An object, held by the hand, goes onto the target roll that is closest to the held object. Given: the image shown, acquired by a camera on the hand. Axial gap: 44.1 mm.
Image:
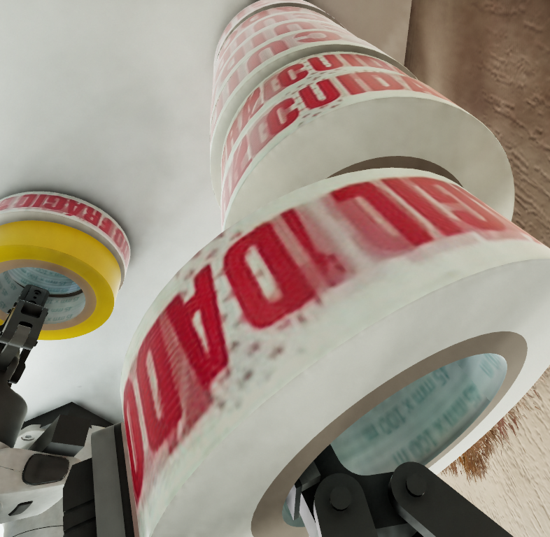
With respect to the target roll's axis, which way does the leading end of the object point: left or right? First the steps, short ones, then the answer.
Leading end at [338, 341]
30 mm back along its center line: [382, 408]
If it were straight, that would be at [361, 414]
The difference has a component of 20.6 px right
At about 3.12 px/mm, that's 20.6 / 3.12 = 6.6 mm
Its rear end leans asin(6.6 / 30) = 13° that way, so its leading end points left
Final answer: Left
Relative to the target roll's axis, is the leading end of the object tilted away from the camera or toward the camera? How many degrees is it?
Toward, 7 deg
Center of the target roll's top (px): [378, 253]
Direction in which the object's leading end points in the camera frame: [-0.49, -0.60, 0.63]
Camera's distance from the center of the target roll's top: 18.0 cm
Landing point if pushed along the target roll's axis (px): [315, 267]
